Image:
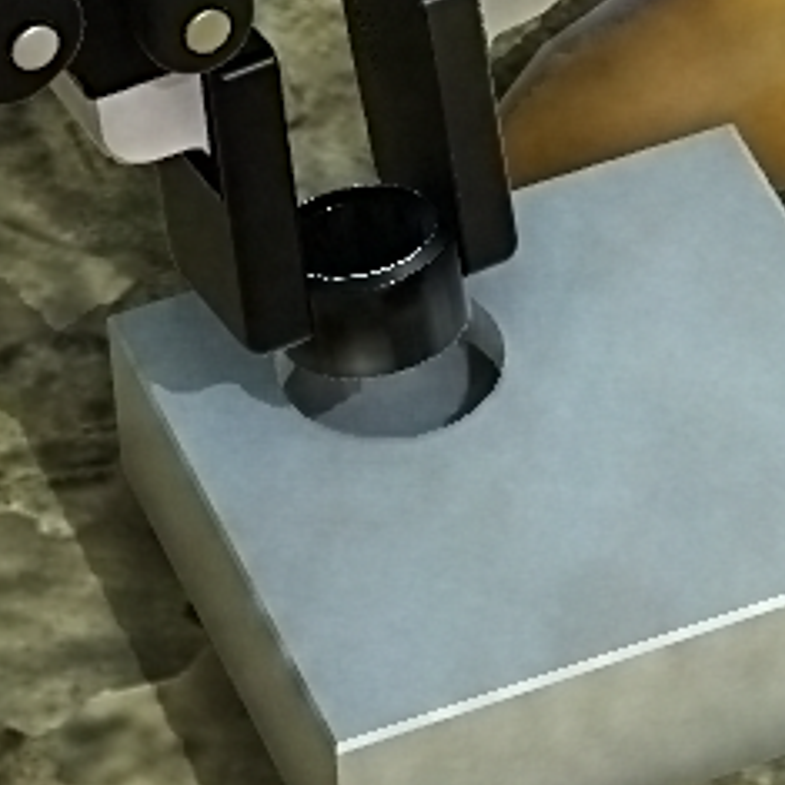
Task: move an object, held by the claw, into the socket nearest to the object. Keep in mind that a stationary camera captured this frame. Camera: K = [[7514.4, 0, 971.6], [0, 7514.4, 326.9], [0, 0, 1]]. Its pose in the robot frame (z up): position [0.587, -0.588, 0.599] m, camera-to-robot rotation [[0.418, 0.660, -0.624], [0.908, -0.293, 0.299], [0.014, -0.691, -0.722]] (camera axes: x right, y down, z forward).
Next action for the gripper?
Swing the object's top 6° right and 12° closer to the camera, pivoting on its bottom. Move the object 1.4 mm right and 4.2 mm farther from the camera. Then guide it straight in.

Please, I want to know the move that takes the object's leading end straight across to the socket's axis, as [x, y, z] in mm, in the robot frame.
[-3.5, 2.7, 0.0]

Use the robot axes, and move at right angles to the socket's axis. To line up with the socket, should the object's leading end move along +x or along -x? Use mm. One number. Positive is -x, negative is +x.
3.5

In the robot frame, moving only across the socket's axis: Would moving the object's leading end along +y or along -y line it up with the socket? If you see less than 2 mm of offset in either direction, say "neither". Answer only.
+y

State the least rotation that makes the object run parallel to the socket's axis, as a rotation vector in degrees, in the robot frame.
[-2, 13, 0]
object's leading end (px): (374, 326)
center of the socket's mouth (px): (390, 357)
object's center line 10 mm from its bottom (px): (359, 247)
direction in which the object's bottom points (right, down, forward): [0.11, 0.82, 0.57]
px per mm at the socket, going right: 9.5
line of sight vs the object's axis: 56°
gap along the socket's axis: 9.1 mm
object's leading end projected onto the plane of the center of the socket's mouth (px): (378, 386)
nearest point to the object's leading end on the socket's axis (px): (386, 297)
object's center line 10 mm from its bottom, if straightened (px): (370, 259)
